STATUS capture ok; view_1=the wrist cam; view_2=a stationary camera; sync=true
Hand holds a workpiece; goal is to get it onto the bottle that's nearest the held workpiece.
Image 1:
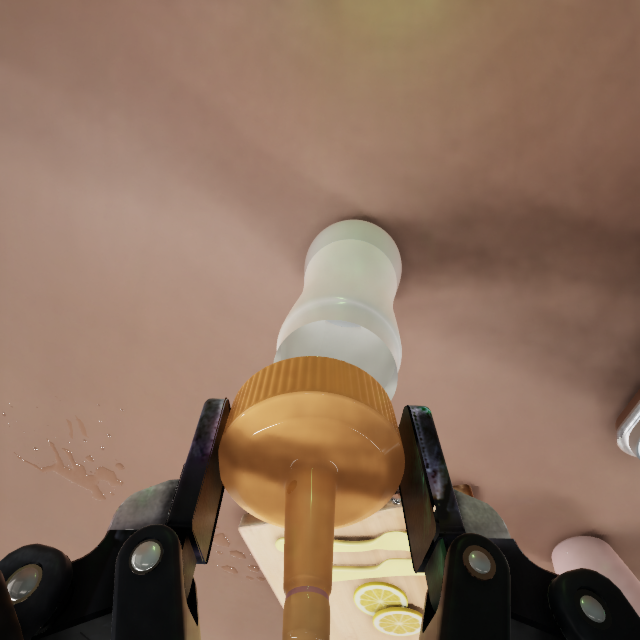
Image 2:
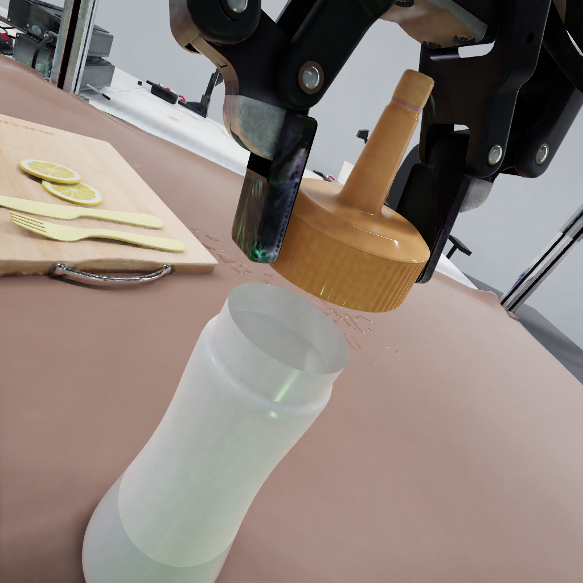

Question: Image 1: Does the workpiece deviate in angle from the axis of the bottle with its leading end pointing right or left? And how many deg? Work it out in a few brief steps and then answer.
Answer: Leading end at (312, 426)
50 mm back along its center line: (307, 593)
If it were straight, that would be at (276, 588)
The difference has a component of 30.9 px right
At about 4.93 px/mm, that's 30.9 / 4.93 = 6.3 mm
Its tail end leans asin(6.3 / 50) = 7° that way, so its leading end points left
=> Left, 7°
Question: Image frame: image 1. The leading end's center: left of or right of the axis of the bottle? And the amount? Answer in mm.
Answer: Left, 4.1 mm
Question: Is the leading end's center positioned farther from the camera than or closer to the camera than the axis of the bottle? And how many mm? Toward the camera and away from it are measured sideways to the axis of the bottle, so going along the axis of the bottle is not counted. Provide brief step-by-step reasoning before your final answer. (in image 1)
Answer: Image 1: leading end at (312, 426), bottle at (337, 359)
Image 2: leading end at (330, 263), bottle at (273, 351)
Let g be the gap along the axis, d the offset away from image 1's camera, and s the offset to the right in image 1
s ≈ -4.1 mm
In image 1 it looks 22.8 mm out along the axis: 0.5 g + 0.86 d + 0.02 s = 22.8
In image 2 it looks 34.7 mm out along the axis: 0.83 g + 0.46 d - 0.31 s = 34.7
Solving: g = 37.7 mm, d = 4.7 mm
=> Farther, 4.7 mm
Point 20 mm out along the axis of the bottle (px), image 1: (332, 386)
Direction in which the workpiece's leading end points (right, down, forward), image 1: [0.00, -0.42, 0.91]
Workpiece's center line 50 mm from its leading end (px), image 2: (403, 110)
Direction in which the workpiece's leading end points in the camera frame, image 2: [-0.35, 0.81, 0.47]
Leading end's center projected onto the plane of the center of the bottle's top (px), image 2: (280, 344)
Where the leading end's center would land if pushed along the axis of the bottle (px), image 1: (325, 366)
